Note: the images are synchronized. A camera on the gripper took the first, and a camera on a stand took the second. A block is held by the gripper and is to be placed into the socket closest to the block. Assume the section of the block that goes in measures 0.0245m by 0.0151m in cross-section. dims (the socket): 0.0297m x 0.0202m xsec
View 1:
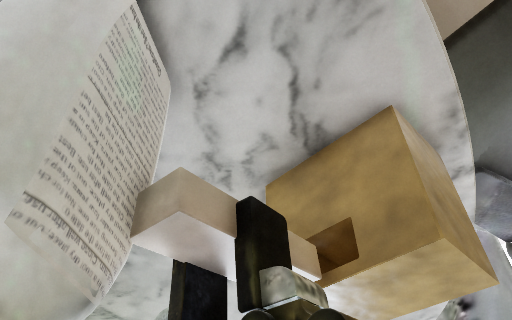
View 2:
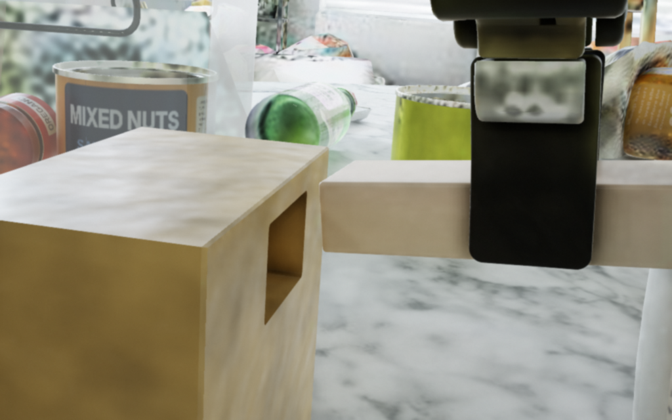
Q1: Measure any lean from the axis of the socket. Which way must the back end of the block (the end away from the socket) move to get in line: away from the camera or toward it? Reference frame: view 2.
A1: Away from the camera
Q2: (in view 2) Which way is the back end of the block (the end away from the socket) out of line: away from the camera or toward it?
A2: Toward it
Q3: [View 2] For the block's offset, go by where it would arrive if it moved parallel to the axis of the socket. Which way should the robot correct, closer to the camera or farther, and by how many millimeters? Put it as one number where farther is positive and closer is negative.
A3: -9.3 mm
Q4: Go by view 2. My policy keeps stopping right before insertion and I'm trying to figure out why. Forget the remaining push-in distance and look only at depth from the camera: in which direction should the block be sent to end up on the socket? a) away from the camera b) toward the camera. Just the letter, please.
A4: b
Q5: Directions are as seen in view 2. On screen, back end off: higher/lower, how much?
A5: Higher, 5°
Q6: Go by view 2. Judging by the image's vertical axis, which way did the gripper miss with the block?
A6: Up
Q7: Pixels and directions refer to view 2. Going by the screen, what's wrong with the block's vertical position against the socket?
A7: It's high
